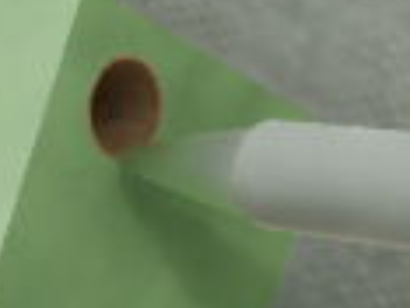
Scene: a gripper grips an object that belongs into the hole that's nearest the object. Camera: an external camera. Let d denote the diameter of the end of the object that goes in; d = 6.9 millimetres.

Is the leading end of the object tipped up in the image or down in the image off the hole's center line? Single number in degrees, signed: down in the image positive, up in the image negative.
0
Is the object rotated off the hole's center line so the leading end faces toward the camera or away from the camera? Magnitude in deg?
0 degrees
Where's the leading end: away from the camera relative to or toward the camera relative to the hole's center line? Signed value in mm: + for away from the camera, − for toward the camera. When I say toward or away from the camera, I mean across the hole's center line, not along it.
-2.0
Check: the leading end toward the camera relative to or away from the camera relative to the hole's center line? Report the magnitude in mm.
Toward, 2.0 mm
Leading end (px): (124, 157)
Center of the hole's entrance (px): (124, 108)
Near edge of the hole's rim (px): (90, 104)
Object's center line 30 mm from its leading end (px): (355, 184)
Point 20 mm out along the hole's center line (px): (276, 123)
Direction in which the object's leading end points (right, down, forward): [-0.76, -0.06, 0.64]
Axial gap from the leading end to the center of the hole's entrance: 2.5 mm
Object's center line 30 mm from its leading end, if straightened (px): (357, 182)
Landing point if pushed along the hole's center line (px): (105, 155)
